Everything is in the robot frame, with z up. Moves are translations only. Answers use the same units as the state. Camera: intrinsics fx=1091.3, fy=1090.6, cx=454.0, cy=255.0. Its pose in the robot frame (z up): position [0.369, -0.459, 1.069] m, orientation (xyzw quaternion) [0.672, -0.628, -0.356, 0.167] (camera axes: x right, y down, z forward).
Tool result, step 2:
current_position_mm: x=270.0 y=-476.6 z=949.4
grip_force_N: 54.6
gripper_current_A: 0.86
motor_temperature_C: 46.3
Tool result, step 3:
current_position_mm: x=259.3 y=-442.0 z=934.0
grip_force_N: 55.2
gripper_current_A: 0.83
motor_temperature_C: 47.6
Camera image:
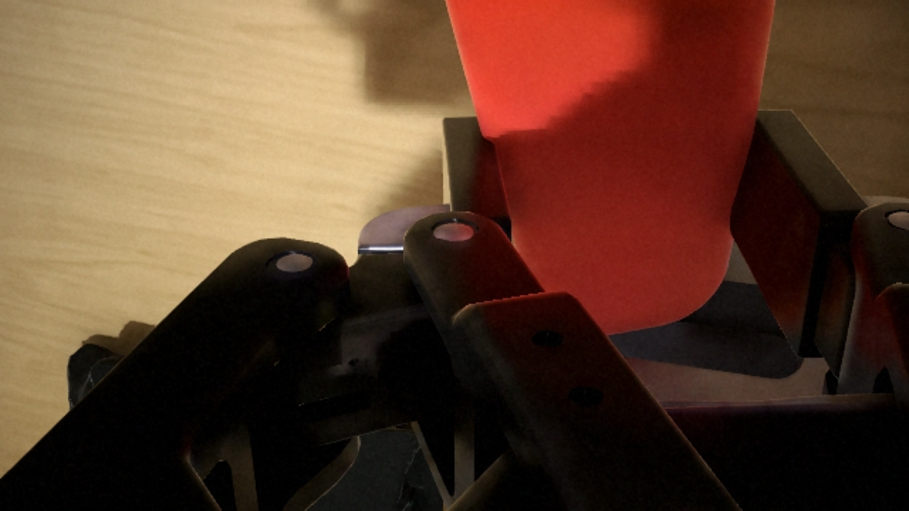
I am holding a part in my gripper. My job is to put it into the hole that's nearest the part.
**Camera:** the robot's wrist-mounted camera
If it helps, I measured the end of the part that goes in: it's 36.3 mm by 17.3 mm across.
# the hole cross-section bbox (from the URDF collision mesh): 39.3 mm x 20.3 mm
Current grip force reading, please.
55.2 N

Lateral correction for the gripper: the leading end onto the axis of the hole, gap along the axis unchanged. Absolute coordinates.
x=259.6 y=-456.3 z=935.3

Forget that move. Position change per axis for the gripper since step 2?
x=-10.7 y=34.6 z=-15.4
